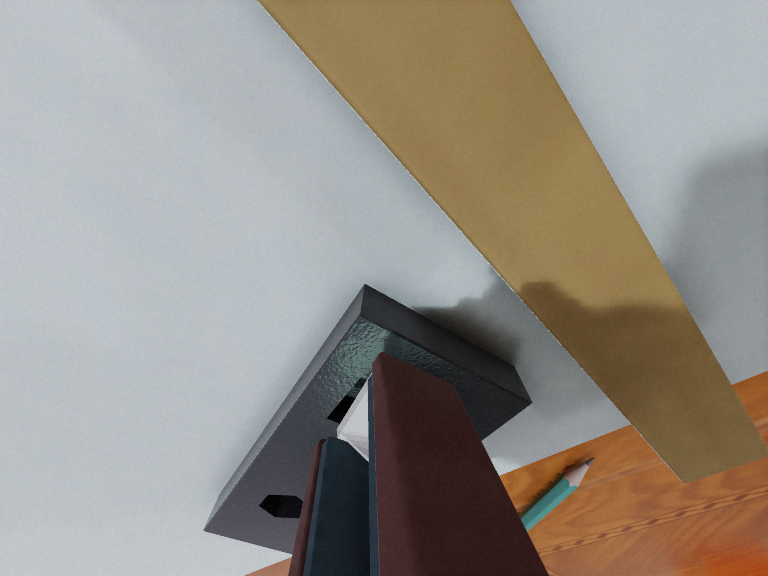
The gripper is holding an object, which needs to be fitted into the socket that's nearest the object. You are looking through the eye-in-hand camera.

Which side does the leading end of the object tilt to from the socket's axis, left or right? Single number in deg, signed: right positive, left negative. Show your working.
Leading end at [390, 408]
10 mm back along its center line: [400, 442]
If it were straight, that would be at [390, 444]
The difference has a component of 10.0 px right
At about 4.18 px/mm, that's 10.0 / 4.18 = 2.4 mm
Its back end leans asin(2.4 / 10) = 14° that way, so its leading end points left
Answer: -14
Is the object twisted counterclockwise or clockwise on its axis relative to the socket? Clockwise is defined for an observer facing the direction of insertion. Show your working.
Across its leading end, its midline runs from [353, 401] to [423, 415]
Matched to the socket, that would run from [355, 399] to [422, 416]
So it's rolled about 4° counterclockwise
Answer: Counterclockwise
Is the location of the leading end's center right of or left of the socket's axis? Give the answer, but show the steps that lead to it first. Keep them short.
Leading end at [390, 408], socket at [375, 412]
Gap along the axis ≈ 7.1 mm
Pushed straight in, it lands at [390, 387]
Its miss has a component of 14.8 px right
Scale that way ≈ 3.34 px/mm
Offset = 14.8 / 3.34 = 4.4 mm
Answer: Right
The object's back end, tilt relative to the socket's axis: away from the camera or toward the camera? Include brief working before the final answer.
Leading end at [390, 408]
10 mm back along its center line: [400, 442]
If it were straight, that would be at [390, 444]
The difference has a component of 1.0 px toward the camera
At about 2.53 px/mm, that's 1.0 / 2.53 = 0.4 mm
Its back end leans asin(0.4 / 10) = 2° that way, so its leading end points away from the camera
Answer: Toward
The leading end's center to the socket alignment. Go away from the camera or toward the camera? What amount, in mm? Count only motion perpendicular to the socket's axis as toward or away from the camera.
Away, 11.2 mm
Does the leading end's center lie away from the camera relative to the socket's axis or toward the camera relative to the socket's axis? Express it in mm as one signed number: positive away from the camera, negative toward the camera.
-11.2
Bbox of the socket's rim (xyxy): [326, 377, 425, 442]
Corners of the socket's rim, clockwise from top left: [360, 377], [425, 406], [387, 442], [326, 418]
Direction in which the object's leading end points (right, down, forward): [-0.22, -0.45, 0.86]
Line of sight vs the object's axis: 52 degrees
